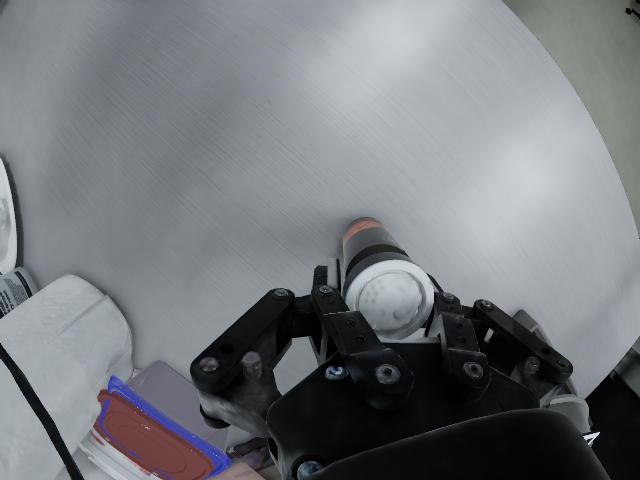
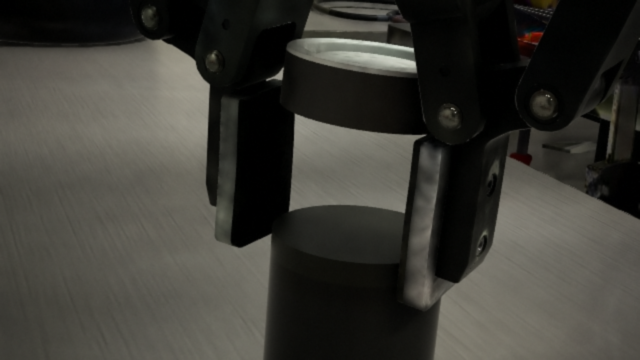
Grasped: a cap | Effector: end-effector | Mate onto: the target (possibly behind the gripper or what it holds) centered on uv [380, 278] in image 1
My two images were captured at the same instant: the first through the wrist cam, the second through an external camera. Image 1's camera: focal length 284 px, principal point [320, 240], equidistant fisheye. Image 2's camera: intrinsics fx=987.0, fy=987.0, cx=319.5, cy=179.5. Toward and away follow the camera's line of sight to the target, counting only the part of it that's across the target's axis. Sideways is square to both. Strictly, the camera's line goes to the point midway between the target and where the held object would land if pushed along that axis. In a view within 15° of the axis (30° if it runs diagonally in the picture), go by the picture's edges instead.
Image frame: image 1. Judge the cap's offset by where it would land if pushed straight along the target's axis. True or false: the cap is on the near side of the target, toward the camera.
True

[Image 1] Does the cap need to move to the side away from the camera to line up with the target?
Yes

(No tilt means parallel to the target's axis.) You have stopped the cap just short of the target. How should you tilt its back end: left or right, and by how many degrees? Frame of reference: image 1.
Left, 3°

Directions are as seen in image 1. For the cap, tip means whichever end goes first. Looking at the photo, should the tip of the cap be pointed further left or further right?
It should be pointed further right.
